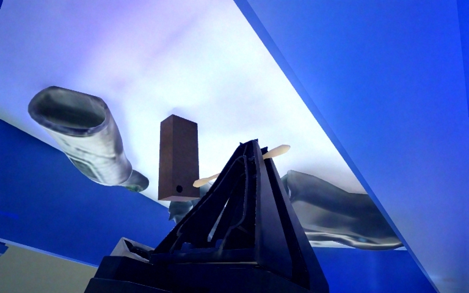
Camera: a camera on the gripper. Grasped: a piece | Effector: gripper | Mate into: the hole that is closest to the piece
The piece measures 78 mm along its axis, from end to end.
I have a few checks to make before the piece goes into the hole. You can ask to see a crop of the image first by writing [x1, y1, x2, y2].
[140, 120, 240, 220]
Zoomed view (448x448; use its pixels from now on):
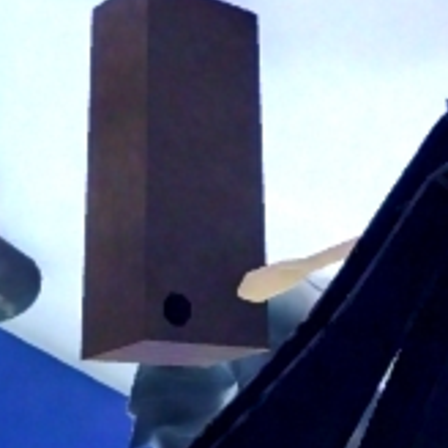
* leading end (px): (241, 292)
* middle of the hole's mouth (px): (177, 309)
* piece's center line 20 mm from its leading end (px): (327, 257)
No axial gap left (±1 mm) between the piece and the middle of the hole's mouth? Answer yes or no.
no
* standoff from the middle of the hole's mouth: 14.1 mm
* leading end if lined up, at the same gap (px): (230, 291)
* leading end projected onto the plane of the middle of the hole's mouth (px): (188, 309)
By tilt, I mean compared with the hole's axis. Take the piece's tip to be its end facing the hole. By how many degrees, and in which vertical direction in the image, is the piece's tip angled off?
3° down
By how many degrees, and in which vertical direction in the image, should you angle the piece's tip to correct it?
3° up
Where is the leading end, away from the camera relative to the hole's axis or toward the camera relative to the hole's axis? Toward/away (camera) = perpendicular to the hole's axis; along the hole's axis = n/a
away
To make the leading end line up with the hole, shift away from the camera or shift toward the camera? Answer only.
toward
